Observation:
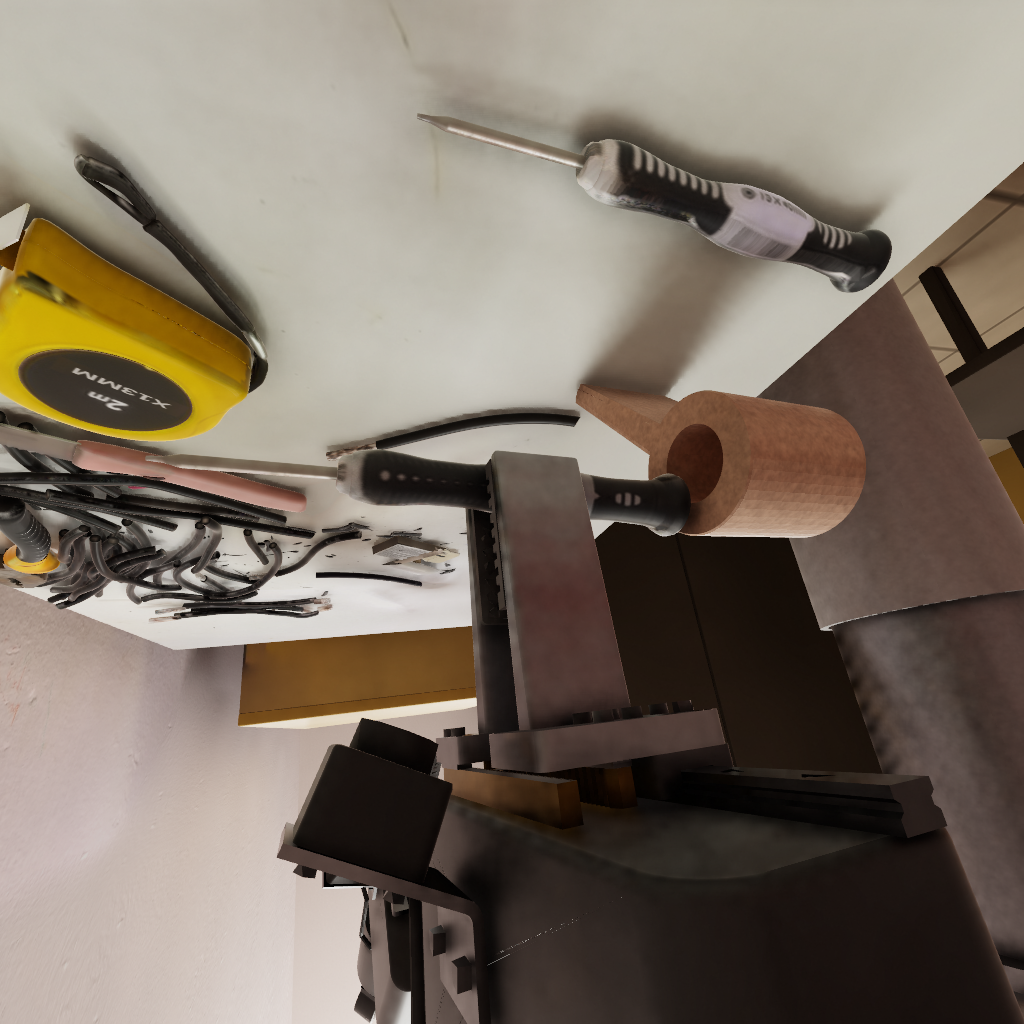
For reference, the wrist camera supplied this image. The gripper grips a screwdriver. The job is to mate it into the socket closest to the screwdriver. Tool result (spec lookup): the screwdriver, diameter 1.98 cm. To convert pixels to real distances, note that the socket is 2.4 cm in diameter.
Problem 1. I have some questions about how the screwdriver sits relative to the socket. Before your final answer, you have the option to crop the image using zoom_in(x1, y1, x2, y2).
zoom_in(500, 340, 800, 640)
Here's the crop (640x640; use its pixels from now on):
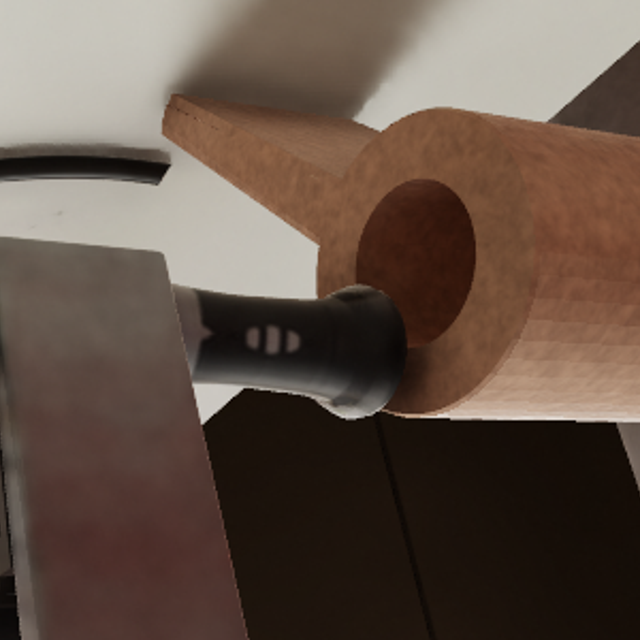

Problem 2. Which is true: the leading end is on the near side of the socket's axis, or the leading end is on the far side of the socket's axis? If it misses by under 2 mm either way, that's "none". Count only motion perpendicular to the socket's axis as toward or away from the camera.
Far side

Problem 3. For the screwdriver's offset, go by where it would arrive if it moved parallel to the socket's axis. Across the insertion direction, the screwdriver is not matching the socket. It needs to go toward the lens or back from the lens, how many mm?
Toward the lens, 6.4 mm.

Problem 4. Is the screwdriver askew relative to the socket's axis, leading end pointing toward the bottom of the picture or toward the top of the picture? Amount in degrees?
Down, 2°

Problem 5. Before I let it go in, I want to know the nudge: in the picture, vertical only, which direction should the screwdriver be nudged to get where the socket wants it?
Up

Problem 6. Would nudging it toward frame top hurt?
No

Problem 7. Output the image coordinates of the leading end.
(368, 353)

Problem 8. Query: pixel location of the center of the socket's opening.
(411, 263)

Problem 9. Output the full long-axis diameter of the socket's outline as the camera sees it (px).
171 px

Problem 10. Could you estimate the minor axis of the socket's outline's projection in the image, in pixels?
118 px

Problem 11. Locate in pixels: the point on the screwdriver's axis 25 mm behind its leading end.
(224, 339)

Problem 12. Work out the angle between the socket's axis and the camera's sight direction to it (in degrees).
48°

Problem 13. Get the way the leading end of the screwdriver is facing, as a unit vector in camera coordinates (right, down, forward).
[0.93, 0.07, 0.37]

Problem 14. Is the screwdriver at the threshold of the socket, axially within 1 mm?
Yes

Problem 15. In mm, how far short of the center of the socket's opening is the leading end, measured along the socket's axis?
0.8 mm

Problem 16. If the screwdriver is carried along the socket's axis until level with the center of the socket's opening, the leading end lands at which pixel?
(372, 353)
